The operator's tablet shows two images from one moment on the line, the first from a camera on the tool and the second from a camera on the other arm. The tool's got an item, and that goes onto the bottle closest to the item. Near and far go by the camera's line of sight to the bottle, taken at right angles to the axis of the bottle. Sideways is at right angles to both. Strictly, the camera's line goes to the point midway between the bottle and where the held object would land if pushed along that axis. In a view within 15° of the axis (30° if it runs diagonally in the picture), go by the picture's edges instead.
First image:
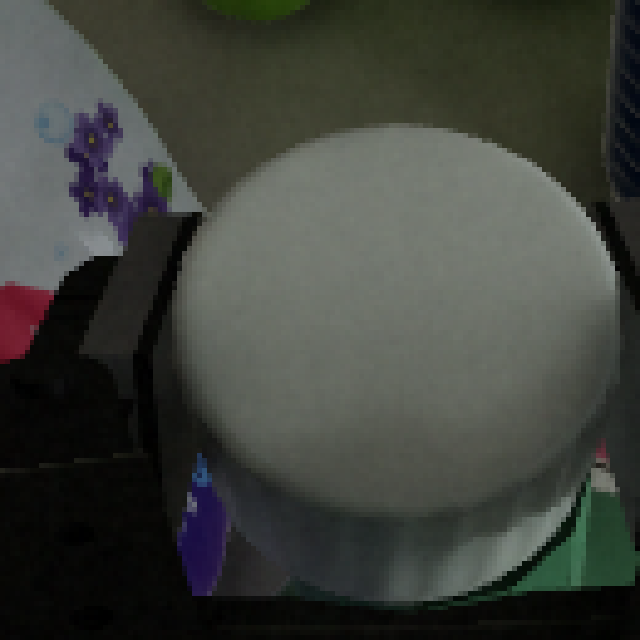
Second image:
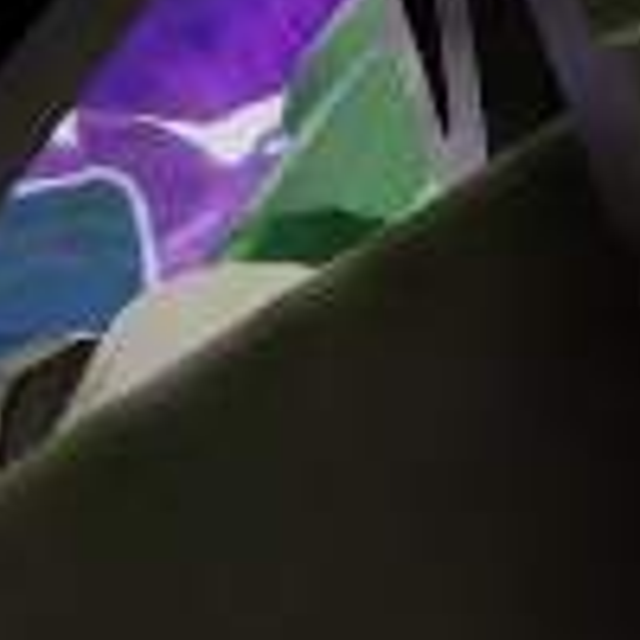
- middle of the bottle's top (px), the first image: [428, 461]
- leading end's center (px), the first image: [398, 425]
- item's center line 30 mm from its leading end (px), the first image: [400, 320]
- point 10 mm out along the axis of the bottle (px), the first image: [424, 415]
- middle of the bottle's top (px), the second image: [338, 319]
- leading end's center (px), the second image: [283, 365]
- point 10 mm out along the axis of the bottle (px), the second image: [298, 380]
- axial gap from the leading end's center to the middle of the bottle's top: 7.9 mm
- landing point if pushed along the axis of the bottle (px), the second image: [315, 317]
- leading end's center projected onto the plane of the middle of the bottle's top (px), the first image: [402, 460]
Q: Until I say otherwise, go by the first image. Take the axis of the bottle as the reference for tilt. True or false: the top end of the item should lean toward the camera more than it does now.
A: False
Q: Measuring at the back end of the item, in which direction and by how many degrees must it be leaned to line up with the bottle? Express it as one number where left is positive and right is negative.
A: +3°
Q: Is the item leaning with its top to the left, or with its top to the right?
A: Top to the right
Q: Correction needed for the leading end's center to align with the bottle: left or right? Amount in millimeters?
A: right, 3.0 mm
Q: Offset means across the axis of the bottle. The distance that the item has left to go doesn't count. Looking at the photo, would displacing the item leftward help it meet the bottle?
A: No
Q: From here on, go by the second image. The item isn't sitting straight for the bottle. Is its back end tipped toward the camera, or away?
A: Away
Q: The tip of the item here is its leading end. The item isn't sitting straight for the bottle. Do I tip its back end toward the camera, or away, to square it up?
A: Toward
